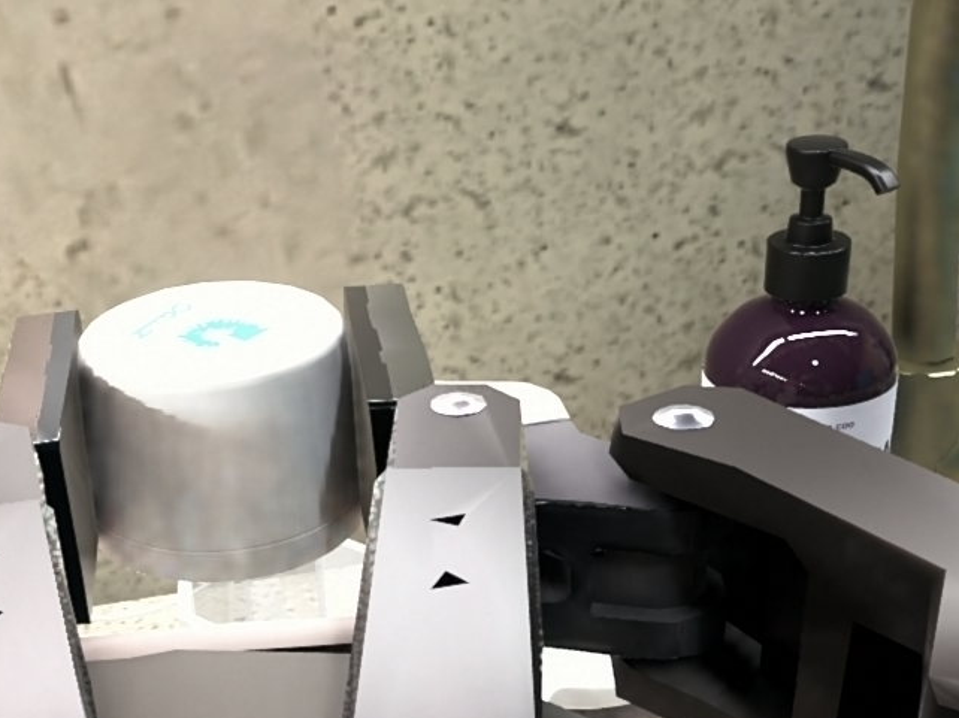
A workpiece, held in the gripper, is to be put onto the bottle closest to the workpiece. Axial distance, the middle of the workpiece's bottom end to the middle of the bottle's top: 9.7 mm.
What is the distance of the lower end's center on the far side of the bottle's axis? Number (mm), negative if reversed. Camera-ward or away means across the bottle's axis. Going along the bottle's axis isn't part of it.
+1.8

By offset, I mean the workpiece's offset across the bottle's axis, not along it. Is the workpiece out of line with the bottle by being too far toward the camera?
No
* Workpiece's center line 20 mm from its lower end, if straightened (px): [211, 354]
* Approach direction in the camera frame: [0.10, 0.88, 0.47]
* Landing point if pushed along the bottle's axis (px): [235, 581]

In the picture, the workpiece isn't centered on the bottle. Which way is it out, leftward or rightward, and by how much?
Leftward, 5.8 mm

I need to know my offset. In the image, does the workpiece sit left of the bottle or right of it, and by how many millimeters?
Left of it, 5.8 mm
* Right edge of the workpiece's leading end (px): [367, 498]
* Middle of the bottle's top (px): [284, 584]
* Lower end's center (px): [228, 511]

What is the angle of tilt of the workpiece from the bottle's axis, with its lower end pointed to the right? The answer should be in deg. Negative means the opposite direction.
-0.1
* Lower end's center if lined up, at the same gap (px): [278, 513]

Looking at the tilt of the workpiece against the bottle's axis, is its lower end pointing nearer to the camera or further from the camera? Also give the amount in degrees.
Further, 0.6°
